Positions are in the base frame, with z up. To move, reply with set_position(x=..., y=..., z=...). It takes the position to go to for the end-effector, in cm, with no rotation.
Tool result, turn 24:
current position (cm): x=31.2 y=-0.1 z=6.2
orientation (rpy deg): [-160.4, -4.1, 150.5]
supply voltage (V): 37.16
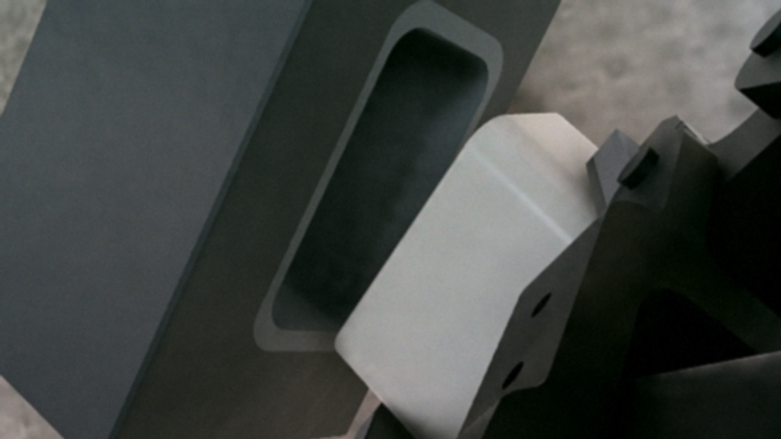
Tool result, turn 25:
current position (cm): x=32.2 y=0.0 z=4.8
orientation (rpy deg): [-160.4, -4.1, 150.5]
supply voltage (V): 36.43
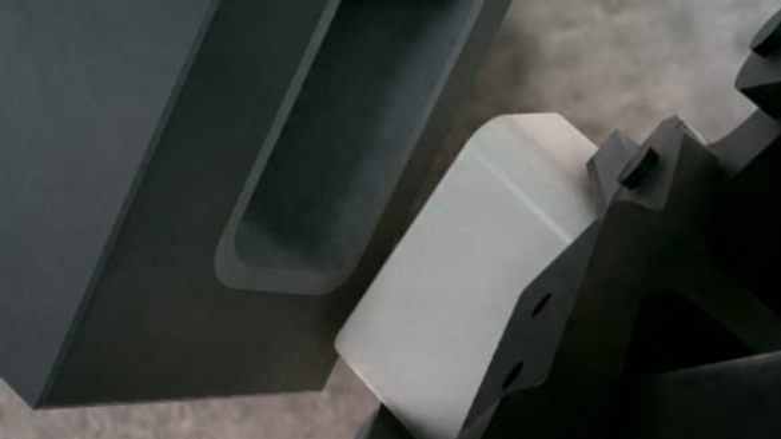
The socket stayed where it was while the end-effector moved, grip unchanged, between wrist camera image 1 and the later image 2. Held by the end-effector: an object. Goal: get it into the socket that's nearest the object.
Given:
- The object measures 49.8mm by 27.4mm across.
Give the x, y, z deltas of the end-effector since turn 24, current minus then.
x=1.0 y=0.1 z=-1.4
